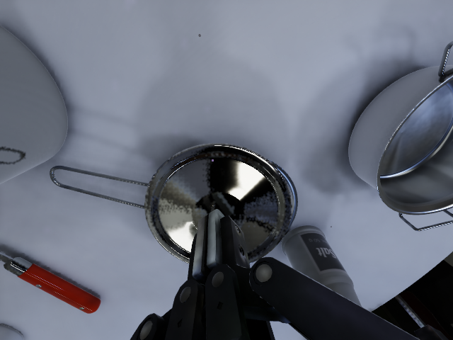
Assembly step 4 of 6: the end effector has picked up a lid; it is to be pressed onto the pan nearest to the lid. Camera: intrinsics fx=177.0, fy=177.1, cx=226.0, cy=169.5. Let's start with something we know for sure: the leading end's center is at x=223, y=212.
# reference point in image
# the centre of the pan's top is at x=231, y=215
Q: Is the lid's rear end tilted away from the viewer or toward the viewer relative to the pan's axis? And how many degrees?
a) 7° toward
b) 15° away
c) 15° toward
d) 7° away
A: a
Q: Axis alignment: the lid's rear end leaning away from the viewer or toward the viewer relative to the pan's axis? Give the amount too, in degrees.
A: toward, 7°
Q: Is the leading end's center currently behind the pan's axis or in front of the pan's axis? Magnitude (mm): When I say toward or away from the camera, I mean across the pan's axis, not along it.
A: in front, 8.9 mm
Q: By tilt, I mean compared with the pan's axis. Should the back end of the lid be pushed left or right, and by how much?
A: Right, 3°
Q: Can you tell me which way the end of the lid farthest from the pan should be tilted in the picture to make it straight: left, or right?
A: Right
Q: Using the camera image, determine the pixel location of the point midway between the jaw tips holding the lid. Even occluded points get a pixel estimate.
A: x=217, y=221
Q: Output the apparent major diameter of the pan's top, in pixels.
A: 137 px
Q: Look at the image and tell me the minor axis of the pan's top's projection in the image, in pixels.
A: 107 px
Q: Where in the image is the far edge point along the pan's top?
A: x=235, y=259
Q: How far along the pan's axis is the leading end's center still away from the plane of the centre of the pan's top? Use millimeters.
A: 6.0 mm
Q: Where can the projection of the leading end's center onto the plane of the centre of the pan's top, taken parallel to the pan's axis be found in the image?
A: x=222, y=206
